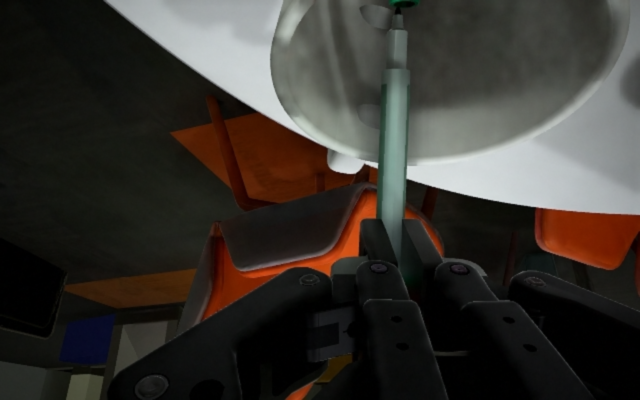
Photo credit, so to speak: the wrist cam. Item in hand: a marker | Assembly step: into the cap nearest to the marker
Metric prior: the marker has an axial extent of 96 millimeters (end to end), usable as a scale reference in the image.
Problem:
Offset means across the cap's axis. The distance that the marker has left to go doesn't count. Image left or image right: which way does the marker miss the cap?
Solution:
Image left
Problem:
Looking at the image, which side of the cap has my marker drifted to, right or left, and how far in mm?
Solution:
Left, 2.0 mm
